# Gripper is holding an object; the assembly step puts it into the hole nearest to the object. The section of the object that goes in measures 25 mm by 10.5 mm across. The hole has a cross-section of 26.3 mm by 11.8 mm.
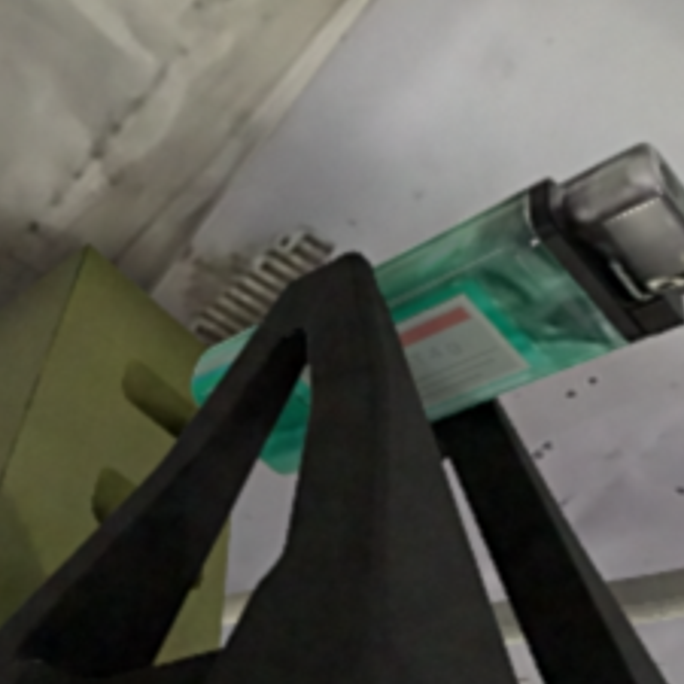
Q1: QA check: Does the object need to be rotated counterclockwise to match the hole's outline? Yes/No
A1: Yes
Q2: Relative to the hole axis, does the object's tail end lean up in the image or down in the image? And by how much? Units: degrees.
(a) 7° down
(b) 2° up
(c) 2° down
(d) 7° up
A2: a
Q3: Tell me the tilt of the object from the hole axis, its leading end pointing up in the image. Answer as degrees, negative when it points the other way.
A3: 7
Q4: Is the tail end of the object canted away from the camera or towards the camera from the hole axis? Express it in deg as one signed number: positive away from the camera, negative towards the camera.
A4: -12
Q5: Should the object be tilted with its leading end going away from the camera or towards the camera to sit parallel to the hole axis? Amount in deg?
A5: 12° towards
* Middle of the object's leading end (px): [244, 415]
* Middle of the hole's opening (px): [151, 528]
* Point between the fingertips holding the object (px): [383, 318]
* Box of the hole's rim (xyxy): [91, 467, 205, 589]
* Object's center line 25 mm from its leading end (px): [359, 364]
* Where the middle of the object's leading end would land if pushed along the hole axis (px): [132, 488]
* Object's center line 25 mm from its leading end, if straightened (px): [363, 338]
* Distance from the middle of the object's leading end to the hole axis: 7 mm
